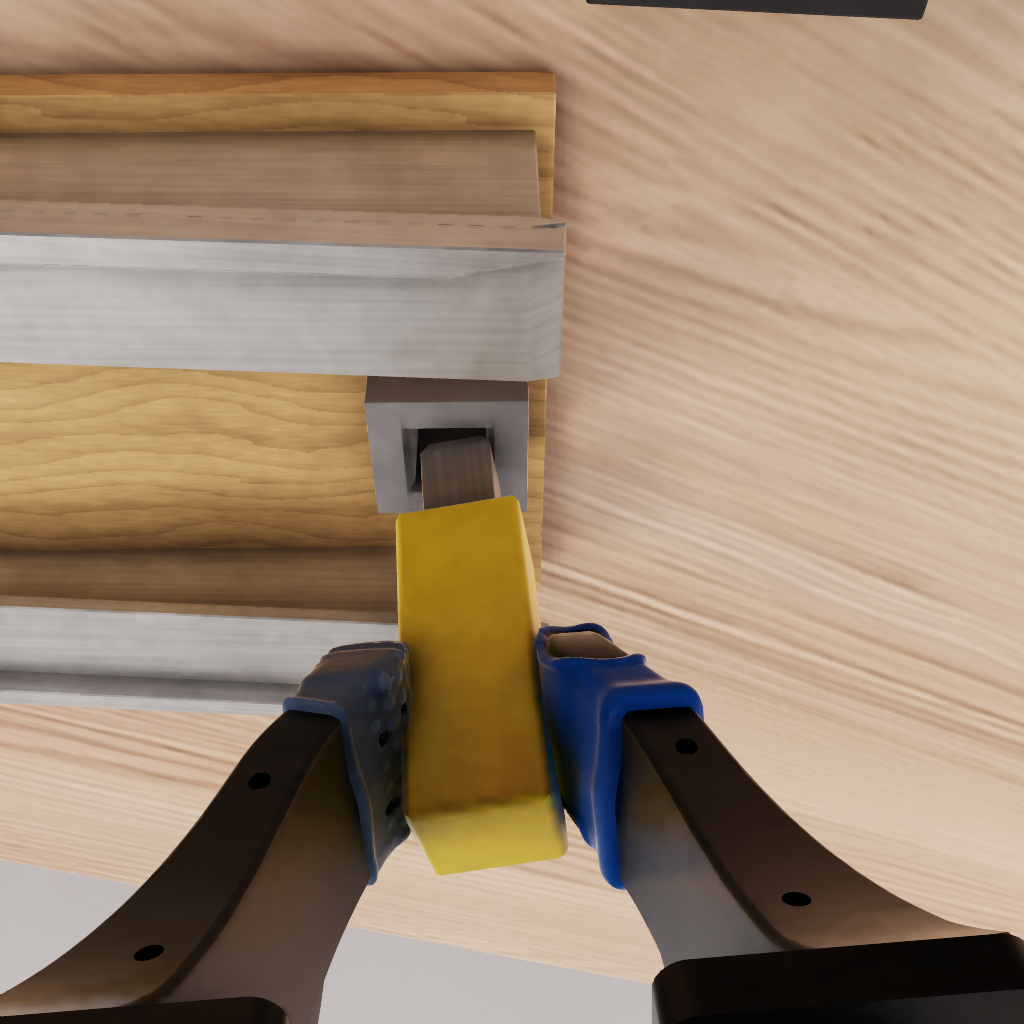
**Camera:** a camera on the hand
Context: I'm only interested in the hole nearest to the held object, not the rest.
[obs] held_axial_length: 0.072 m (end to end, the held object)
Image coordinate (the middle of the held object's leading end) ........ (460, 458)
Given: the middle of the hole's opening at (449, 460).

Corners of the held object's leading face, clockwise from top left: (423, 442), (484, 431), (495, 473), (436, 483)
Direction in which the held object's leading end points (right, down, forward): [-0.09, -0.75, 0.66]
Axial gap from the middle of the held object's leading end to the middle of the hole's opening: 1 mm
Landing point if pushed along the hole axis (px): (460, 452)
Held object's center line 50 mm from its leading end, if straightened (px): (455, 698)
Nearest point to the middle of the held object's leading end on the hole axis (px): (449, 466)

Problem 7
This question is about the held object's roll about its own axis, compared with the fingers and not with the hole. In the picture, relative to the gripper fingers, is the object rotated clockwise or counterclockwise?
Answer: It's rotated counterclockwise.

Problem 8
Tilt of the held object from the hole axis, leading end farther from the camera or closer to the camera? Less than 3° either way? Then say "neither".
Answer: neither

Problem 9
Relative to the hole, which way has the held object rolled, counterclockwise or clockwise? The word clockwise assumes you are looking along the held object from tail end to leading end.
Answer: Counterclockwise

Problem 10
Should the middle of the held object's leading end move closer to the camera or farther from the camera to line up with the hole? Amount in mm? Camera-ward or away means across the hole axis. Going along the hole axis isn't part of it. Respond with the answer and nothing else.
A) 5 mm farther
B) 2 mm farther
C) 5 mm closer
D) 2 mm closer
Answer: B

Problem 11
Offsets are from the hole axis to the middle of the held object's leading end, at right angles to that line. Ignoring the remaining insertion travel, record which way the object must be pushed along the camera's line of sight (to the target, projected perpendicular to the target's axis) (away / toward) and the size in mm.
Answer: Away, 2 mm

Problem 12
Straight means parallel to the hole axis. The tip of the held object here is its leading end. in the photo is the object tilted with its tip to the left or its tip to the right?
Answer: left

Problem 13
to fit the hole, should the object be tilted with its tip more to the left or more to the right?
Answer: right
